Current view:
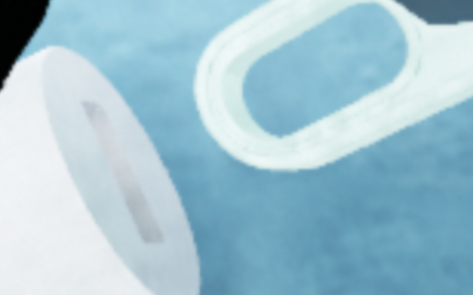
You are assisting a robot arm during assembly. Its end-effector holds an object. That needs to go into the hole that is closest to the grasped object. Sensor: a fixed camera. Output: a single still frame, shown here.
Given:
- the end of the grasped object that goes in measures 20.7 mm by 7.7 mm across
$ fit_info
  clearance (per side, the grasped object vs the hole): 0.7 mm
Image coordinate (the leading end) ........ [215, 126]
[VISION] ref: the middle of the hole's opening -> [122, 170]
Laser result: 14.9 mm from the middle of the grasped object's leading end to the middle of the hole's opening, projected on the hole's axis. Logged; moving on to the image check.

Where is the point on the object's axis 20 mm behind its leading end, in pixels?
[347, 55]
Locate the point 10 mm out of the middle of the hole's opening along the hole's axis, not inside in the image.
[184, 143]
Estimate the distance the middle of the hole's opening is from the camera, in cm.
15.8 cm
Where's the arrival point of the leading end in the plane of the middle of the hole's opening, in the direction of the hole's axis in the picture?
[120, 168]
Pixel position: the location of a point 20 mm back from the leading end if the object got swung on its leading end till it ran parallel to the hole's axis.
[359, 64]
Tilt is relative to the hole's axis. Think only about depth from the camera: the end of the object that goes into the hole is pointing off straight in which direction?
Away from the camera
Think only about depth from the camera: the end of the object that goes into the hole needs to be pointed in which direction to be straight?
Toward the camera
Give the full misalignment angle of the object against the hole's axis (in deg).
10°
